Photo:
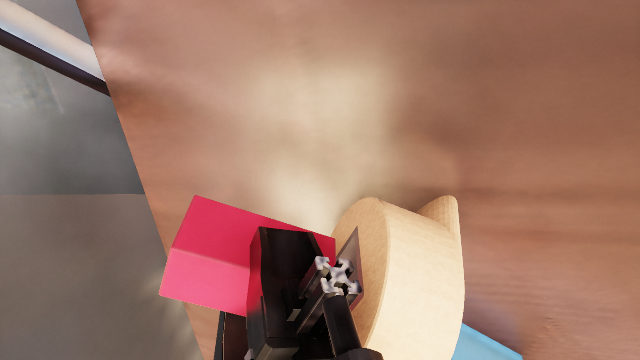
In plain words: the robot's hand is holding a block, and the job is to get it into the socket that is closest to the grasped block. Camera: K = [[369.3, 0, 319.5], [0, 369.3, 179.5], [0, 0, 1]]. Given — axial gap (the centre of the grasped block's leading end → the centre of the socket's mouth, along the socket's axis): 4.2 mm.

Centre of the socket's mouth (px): x=339, y=285
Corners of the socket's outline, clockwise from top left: x=354, y=234, x=359, y=293, x=323, y=339, x=323, y=279
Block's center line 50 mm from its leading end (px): x=203, y=251
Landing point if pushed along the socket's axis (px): x=331, y=287
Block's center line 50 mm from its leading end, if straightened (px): x=204, y=248

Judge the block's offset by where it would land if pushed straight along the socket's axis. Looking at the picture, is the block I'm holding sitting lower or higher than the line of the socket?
lower

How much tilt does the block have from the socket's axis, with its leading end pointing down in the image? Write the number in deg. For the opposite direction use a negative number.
-1

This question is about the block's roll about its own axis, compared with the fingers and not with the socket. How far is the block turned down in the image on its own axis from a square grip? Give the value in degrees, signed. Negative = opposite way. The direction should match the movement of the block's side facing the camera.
2

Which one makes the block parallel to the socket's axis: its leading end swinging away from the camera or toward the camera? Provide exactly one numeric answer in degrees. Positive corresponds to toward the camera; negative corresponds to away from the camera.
0

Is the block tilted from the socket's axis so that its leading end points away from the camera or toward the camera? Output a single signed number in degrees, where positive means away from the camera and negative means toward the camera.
0

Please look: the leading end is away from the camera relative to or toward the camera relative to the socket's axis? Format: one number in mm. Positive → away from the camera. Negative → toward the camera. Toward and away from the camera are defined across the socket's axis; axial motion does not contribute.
7.7

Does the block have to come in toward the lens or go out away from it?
in
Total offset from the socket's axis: 7.9 mm
